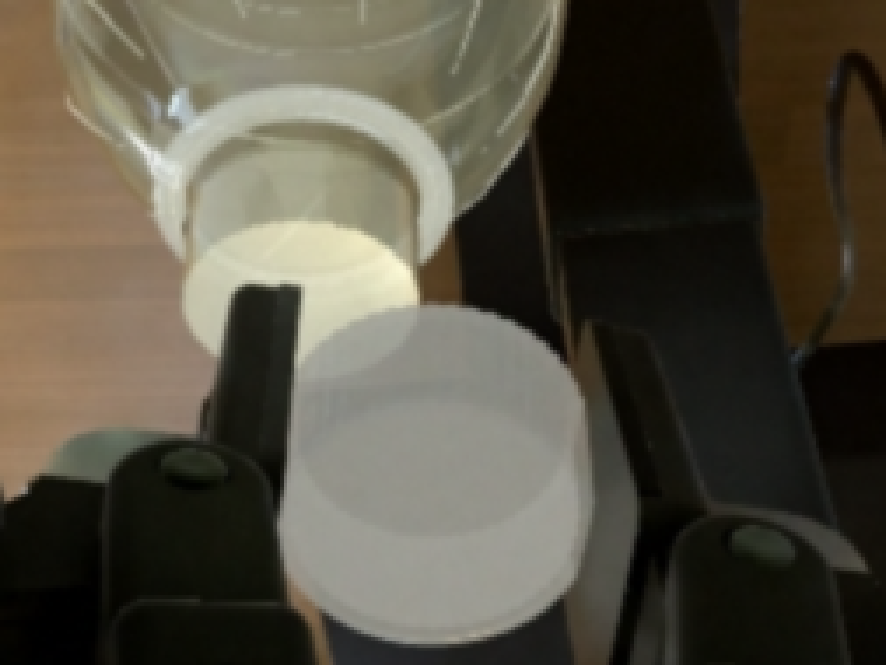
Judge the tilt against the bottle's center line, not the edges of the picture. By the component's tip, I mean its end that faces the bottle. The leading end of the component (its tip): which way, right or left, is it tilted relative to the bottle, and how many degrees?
Right, 2°
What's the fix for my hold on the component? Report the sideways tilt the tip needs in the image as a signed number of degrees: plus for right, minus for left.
-2°
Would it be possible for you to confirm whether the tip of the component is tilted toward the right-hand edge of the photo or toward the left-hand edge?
It is tilted toward the right-hand edge.
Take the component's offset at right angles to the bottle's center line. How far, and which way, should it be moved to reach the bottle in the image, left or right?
12.6 mm left
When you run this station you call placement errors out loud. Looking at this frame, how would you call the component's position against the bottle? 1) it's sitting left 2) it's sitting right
2
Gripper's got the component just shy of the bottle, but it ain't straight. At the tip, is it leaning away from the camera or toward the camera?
Away
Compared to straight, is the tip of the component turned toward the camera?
No
